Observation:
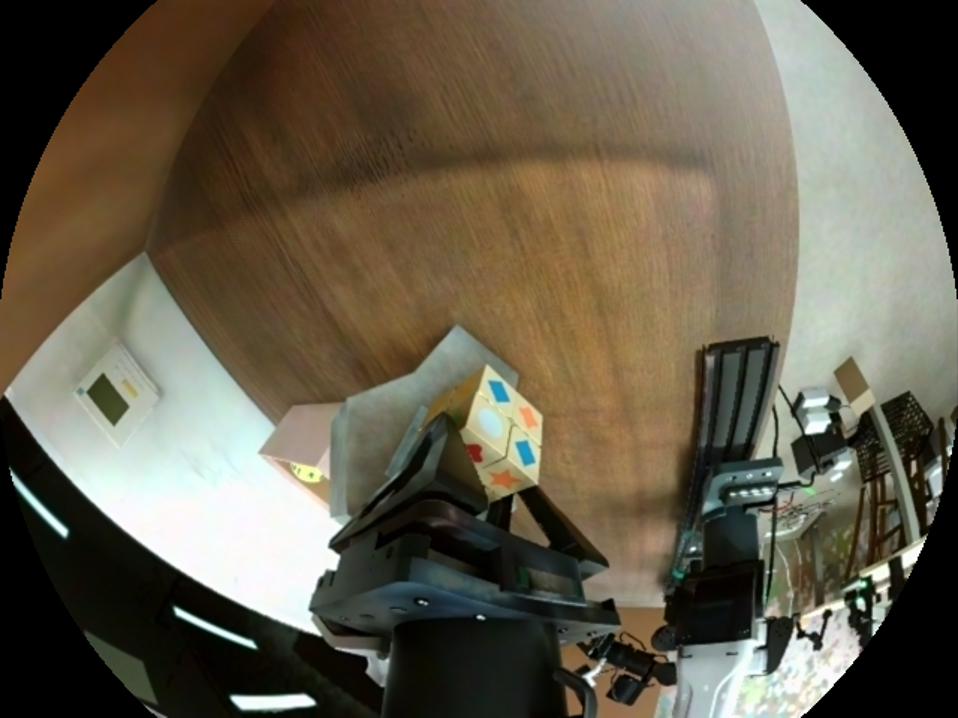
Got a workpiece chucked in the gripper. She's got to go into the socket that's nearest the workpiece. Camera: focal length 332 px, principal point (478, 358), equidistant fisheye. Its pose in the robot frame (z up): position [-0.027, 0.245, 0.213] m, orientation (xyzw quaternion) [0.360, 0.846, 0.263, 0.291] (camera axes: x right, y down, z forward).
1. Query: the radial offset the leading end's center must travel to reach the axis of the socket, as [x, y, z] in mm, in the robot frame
[0.0, -1.7, 2.4]

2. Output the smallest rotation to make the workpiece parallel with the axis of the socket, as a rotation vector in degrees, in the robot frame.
[0, 11, 6]

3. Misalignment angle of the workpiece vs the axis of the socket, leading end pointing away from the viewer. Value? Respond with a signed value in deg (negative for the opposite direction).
-12

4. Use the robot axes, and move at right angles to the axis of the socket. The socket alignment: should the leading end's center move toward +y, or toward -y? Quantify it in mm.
-y, 1.7 mm

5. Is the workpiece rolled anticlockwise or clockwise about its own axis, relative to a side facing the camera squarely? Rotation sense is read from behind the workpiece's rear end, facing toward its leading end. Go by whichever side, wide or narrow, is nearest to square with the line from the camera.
anticlockwise

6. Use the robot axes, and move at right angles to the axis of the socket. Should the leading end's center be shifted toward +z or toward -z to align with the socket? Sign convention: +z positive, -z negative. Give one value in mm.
2.4

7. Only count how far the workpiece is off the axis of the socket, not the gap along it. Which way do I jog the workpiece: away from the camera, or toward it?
toward

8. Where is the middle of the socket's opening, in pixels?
(438, 460)

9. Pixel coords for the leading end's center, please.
(449, 455)

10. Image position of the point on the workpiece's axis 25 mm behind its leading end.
(478, 439)

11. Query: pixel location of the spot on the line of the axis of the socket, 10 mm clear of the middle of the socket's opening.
(446, 456)

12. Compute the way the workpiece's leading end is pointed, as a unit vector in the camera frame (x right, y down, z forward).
[-0.69, 0.52, 0.51]

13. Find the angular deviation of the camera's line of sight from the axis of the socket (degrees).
32 degrees

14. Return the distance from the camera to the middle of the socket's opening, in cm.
20.6 cm

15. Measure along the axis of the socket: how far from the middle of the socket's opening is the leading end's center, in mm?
8.4 mm

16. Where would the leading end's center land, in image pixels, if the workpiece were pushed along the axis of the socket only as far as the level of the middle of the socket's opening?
(442, 458)

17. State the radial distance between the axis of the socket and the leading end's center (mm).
2.9 mm
